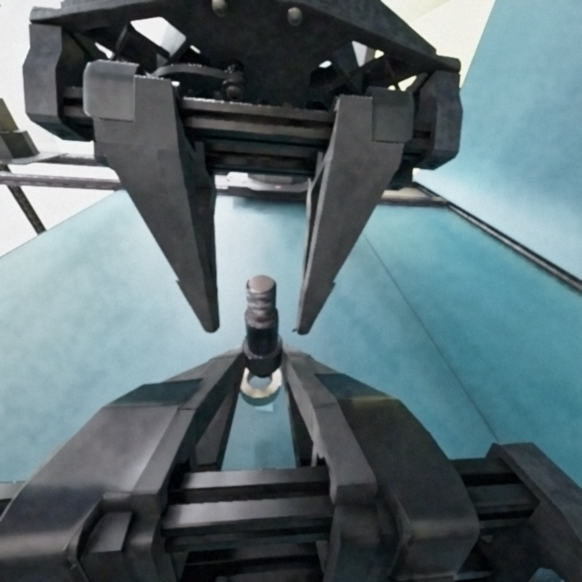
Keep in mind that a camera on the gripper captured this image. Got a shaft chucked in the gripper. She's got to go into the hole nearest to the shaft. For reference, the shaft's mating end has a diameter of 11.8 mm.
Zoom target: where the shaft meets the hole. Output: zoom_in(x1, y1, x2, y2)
zoom_in(210, 310, 310, 410)
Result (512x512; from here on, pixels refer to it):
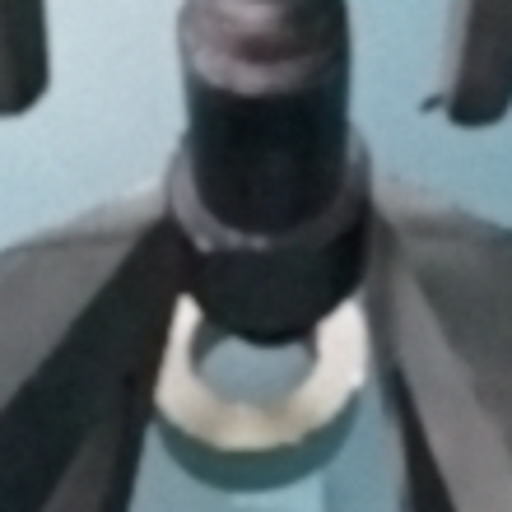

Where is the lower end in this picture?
(271, 304)

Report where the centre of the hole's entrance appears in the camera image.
(255, 343)

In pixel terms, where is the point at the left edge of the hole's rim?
(187, 347)

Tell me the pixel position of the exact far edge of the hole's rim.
(255, 285)

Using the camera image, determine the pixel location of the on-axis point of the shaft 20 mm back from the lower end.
(268, 205)

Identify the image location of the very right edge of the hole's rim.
(322, 339)

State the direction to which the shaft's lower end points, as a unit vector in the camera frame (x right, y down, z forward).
[-0.07, 0.72, 0.69]

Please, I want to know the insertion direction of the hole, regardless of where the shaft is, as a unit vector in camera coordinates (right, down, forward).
[-0.07, 0.78, 0.62]

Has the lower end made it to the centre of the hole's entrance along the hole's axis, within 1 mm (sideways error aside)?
no

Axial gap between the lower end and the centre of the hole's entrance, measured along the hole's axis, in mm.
7 mm

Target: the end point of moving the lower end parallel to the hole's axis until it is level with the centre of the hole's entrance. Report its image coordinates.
(271, 341)

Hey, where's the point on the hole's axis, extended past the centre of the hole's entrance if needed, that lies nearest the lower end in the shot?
(254, 306)

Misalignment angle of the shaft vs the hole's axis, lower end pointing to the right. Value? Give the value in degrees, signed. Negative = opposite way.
0.7

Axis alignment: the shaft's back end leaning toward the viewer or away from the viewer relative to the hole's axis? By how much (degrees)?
toward, 5.2°

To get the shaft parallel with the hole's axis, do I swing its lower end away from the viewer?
no
